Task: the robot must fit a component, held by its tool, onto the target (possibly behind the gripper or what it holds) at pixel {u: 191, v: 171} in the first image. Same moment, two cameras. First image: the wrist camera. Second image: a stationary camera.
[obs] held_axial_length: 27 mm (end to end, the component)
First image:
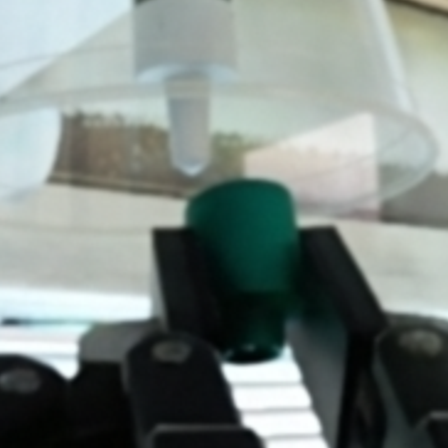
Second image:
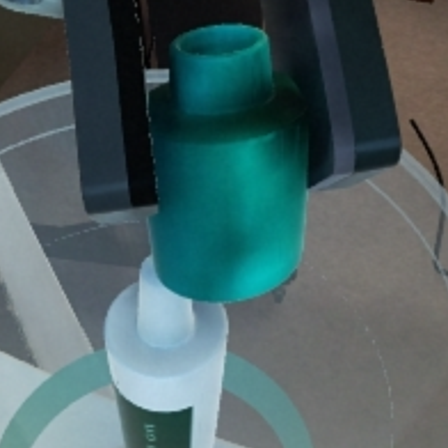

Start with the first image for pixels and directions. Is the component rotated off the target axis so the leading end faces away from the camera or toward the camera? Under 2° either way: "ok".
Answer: away
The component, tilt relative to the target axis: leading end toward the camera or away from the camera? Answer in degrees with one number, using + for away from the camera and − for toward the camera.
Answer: 17.1
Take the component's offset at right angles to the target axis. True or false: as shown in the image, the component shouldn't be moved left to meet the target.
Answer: False
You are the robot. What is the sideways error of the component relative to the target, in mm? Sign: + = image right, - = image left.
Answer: +7.2 mm
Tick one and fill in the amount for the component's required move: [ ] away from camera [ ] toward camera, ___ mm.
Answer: Toward camera, 4.5 mm
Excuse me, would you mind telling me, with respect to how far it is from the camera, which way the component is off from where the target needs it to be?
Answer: Too far from the camera
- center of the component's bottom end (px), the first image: (237, 202)
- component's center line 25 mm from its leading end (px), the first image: (251, 343)
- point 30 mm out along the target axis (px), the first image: (199, 357)
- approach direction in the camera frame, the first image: [-0.02, -0.96, 0.28]
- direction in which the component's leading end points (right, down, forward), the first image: [-0.02, -0.84, 0.55]
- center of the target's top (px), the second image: (162, 263)
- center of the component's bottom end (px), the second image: (228, 257)
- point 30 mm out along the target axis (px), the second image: (148, 83)
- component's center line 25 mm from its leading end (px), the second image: (219, 60)
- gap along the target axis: 4.6 mm
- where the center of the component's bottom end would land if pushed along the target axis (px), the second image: (227, 278)
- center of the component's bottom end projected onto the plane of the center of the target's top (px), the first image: (235, 175)
